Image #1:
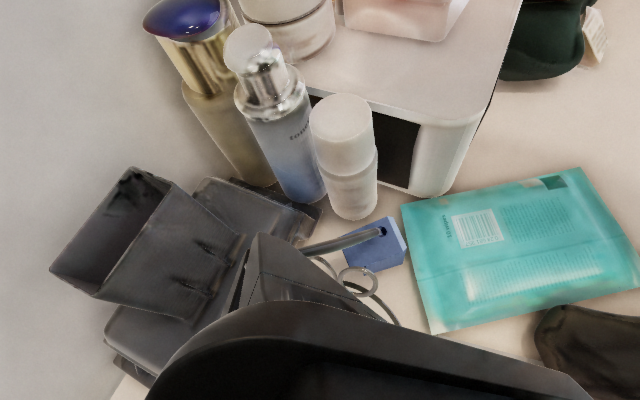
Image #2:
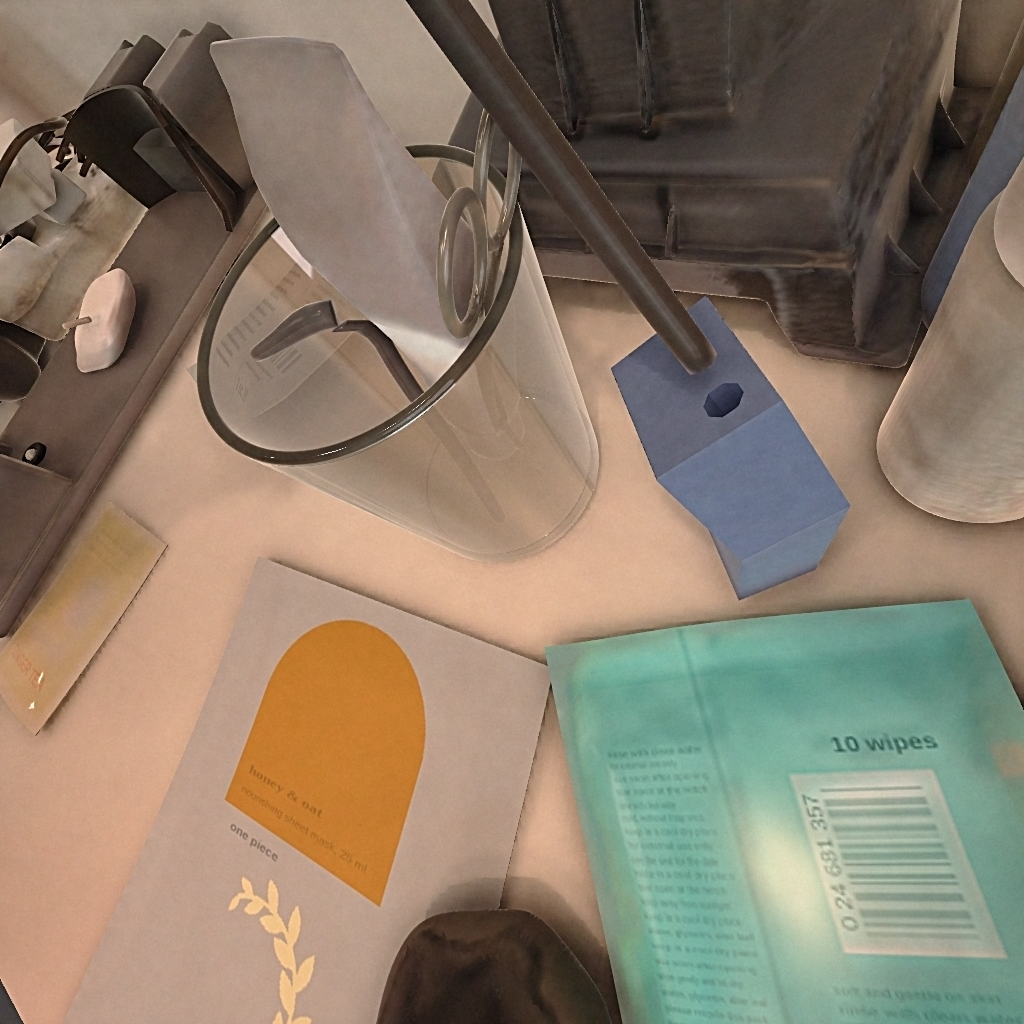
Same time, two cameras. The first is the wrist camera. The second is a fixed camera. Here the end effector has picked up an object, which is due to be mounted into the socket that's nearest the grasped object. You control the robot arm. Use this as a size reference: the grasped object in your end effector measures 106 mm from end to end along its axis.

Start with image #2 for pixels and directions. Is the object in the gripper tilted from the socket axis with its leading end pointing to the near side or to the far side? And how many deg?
Near side, 12 deg
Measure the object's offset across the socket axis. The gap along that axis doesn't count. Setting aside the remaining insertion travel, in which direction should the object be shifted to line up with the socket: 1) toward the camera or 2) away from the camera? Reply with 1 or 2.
1
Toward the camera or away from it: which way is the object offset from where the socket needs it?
Away
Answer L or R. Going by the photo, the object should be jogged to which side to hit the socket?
L
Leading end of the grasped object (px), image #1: [376, 231]
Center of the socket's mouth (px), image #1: [381, 231]
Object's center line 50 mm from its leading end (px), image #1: [337, 242]
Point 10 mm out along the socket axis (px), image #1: [378, 232]
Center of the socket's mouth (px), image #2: [722, 400]
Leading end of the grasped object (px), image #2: [702, 362]
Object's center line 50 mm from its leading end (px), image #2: [483, 51]
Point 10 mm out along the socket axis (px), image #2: [695, 363]
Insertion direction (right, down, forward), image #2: [0.67, 0.44, 0.60]
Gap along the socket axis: 8 mm
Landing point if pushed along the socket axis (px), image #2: [724, 391]
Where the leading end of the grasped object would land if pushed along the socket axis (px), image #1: [378, 231]
